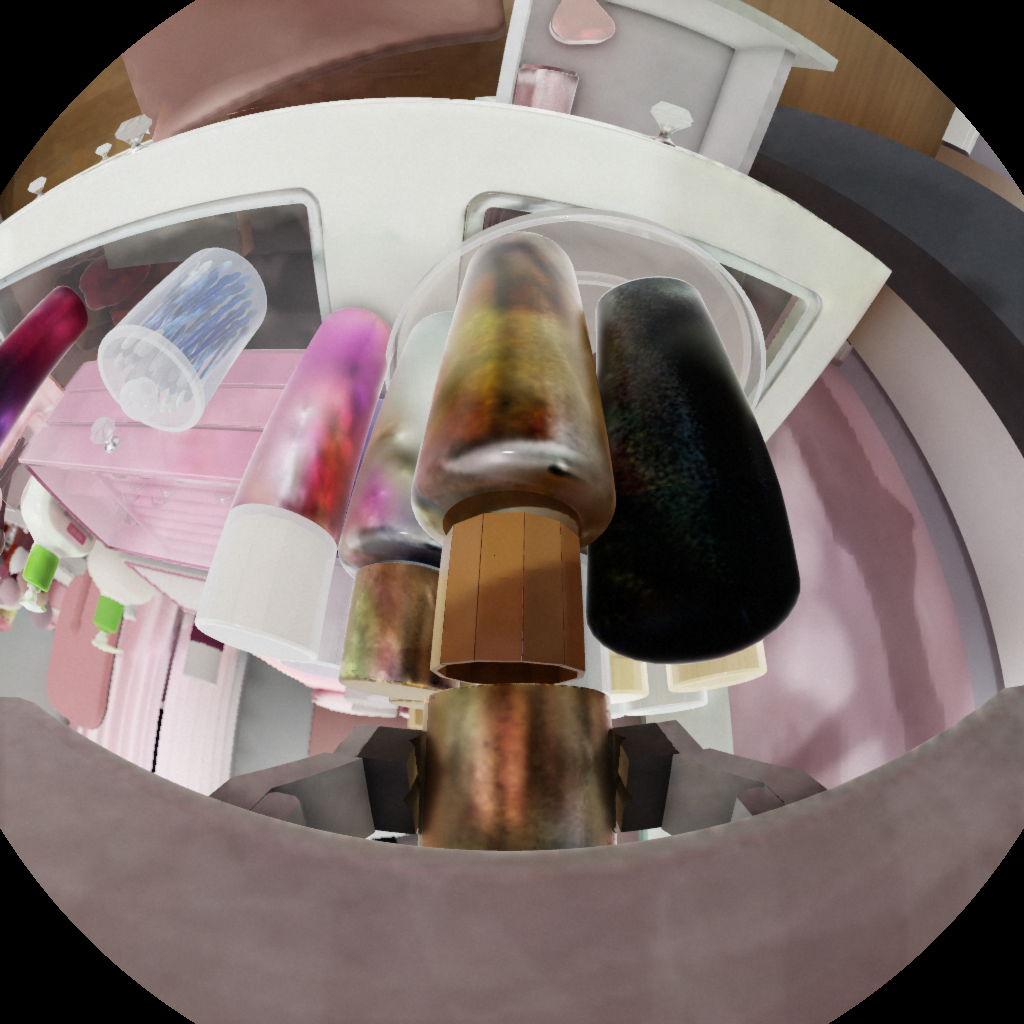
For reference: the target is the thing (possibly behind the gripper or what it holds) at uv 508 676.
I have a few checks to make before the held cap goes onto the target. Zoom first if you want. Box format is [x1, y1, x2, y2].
[350, 580, 690, 920]
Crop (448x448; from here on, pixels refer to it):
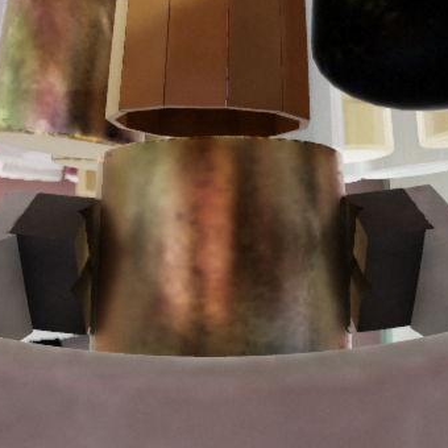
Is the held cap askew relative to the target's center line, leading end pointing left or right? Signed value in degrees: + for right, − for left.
-1
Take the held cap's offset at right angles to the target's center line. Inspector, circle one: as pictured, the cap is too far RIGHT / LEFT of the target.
Right
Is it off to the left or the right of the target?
right
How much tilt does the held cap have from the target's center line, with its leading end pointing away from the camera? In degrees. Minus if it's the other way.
6
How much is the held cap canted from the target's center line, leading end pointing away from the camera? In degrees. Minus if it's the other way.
6
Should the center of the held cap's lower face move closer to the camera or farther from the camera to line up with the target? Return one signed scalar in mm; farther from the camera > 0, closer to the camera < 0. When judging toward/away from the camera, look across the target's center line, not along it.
-0.1
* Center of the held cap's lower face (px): [220, 165]
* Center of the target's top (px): [208, 127]
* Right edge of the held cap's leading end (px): [340, 161]
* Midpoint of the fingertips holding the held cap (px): [220, 232]
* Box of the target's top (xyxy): [106, 106, 309, 141]
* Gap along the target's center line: 6.6 mm
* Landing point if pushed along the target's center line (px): [221, 127]
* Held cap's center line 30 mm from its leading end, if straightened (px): [217, 340]
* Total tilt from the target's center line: 6°
